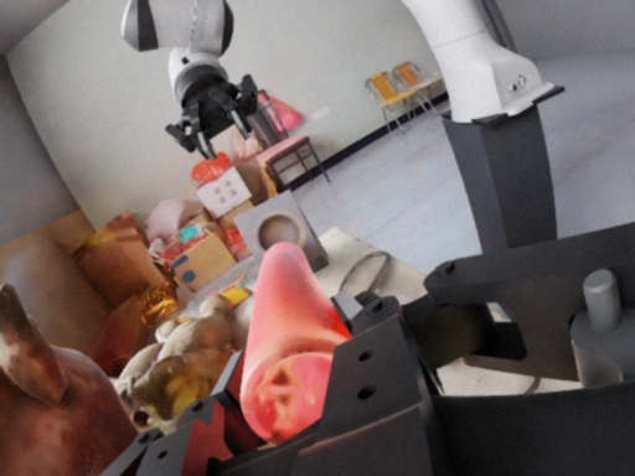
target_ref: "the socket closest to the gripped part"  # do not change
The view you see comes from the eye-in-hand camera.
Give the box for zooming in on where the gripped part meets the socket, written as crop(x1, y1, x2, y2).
crop(220, 170, 380, 330)
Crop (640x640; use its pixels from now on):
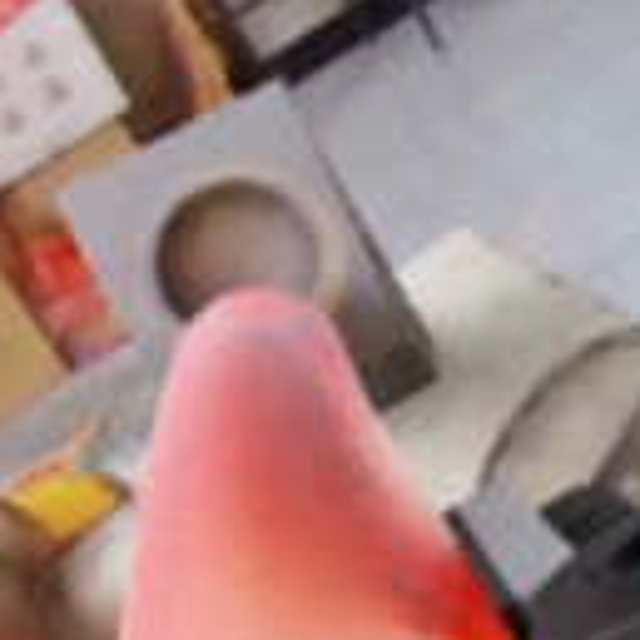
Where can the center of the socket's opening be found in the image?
(233, 267)
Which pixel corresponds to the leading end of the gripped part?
(260, 375)
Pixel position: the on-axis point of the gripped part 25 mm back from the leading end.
(265, 399)
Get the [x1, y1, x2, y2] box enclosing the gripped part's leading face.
[172, 288, 347, 458]
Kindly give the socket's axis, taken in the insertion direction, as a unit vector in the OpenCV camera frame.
[-0.07, -0.07, 0.99]
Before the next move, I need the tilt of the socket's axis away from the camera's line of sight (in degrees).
5
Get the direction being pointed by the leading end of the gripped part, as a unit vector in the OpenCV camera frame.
[-0.14, -0.10, 0.99]
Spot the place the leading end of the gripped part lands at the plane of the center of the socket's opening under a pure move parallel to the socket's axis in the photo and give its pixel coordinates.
(262, 368)
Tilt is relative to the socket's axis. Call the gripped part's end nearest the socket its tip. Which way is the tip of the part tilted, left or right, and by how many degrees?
Left, 4 degrees
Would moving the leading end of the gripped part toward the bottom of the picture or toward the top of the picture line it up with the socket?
Up
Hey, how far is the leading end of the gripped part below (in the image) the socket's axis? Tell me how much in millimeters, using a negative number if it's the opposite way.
22.1
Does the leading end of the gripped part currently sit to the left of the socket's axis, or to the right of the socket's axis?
Right
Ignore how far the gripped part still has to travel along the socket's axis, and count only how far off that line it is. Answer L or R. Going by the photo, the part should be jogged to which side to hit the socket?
L
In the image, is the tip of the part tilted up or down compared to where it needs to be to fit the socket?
up
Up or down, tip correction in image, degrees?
Down 2°
